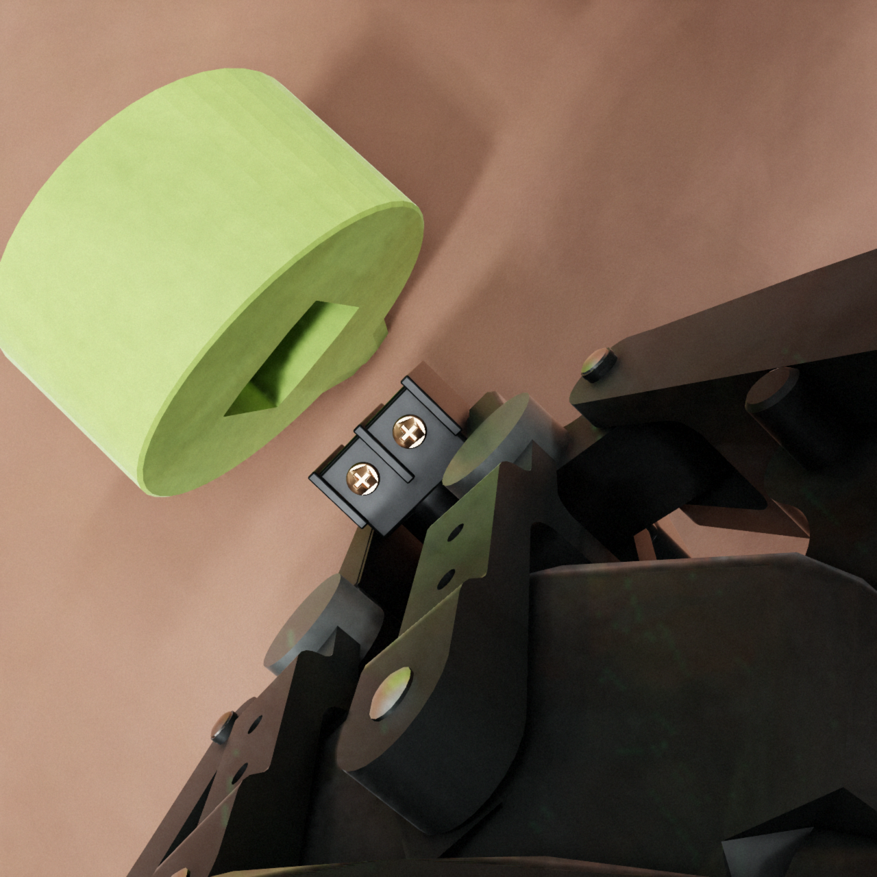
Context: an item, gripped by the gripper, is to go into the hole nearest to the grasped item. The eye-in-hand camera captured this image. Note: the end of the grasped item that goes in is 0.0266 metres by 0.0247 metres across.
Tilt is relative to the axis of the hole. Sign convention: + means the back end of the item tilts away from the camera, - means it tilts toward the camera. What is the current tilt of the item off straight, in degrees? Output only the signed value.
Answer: +9

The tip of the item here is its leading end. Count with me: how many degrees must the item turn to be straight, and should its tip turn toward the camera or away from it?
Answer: 9 degrees, away from the camera.

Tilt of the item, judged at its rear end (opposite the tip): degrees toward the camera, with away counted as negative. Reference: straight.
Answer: -9°

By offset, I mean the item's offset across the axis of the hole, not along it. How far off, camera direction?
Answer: 5.2 mm too close to the camera.

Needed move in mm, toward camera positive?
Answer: -5.2 mm

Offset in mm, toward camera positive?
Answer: 5.2 mm

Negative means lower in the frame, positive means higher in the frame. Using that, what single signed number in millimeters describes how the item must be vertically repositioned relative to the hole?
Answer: -1.7 mm
